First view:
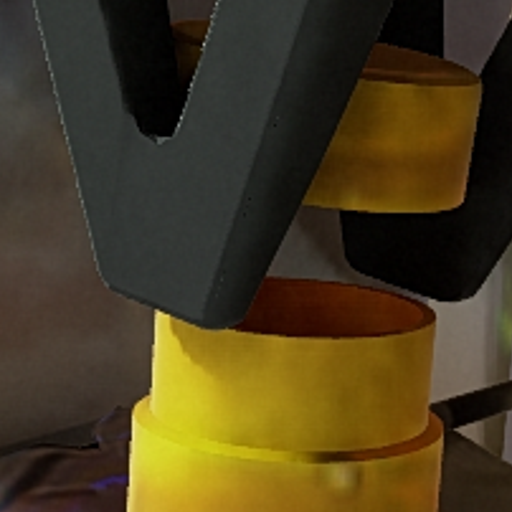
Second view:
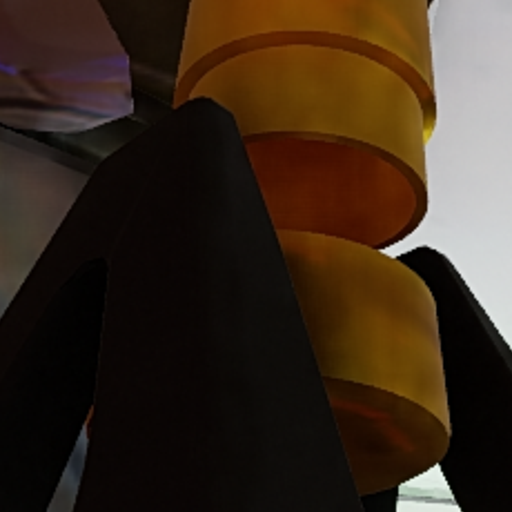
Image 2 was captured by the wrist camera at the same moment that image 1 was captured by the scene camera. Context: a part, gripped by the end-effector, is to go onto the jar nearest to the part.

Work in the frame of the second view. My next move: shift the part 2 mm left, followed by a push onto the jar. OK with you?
Not yet. That move goes the wrong way. Tilt the part's tail end 5 degrees away from the camera, pivoting on its leading end. Shift the part 2 mm right. Then guide it straight on.
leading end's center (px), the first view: (304, 173)
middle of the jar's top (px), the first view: (298, 305)
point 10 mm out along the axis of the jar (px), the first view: (305, 194)
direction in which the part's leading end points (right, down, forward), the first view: [-0.17, 0.97, 0.17]
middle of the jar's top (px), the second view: (299, 204)
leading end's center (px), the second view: (271, 319)
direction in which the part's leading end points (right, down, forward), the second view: [0.02, -0.73, 0.68]
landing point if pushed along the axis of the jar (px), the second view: (278, 204)
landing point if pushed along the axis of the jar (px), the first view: (295, 300)
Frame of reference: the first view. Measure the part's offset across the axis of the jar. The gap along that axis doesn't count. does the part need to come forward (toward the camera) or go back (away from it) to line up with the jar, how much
forward, 2 mm
